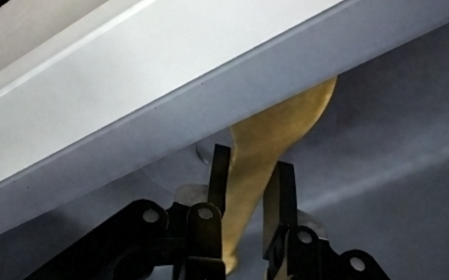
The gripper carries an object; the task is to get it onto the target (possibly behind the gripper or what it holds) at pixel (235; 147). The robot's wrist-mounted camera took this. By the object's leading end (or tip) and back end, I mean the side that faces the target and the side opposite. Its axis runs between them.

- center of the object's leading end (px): (239, 174)
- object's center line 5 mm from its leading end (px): (242, 182)
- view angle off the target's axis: 48°
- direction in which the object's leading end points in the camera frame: [-0.16, -0.70, 0.70]
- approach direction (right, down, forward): [-0.09, -0.74, 0.66]
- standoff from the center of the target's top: 13 mm
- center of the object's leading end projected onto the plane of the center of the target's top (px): (236, 153)
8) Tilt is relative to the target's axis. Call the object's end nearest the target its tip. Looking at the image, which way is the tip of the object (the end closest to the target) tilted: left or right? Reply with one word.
left
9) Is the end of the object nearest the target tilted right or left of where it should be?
left
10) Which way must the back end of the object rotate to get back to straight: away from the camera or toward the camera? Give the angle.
Away from the camera, 2°
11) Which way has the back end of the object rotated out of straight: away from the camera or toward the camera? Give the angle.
Toward the camera, 2°
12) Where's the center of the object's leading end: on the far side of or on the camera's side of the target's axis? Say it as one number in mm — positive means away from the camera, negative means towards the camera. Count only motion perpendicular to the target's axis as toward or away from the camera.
4
